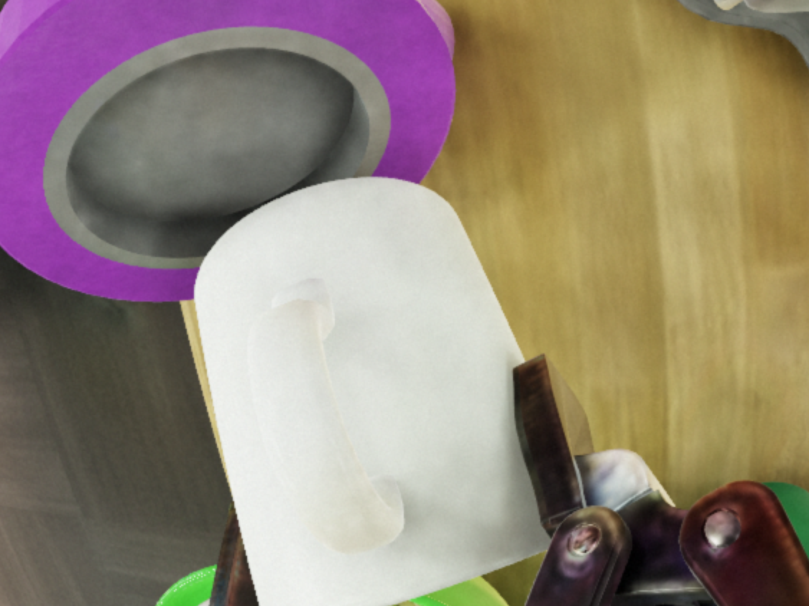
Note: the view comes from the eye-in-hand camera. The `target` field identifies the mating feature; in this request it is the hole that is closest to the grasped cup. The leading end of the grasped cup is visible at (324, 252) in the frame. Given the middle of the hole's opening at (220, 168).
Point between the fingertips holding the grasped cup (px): (395, 437)
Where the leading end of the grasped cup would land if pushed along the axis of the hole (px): (312, 217)

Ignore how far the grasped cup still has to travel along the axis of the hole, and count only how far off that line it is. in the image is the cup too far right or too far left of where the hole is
too far right

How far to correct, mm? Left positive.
17.5 mm

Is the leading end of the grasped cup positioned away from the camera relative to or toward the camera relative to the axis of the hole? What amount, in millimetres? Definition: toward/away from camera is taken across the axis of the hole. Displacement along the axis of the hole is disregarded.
Away, 28.5 mm

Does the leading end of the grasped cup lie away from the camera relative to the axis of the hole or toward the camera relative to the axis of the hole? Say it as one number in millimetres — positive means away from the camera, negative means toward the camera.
28.5

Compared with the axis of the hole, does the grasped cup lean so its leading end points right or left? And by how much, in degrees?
Right, 1.0°
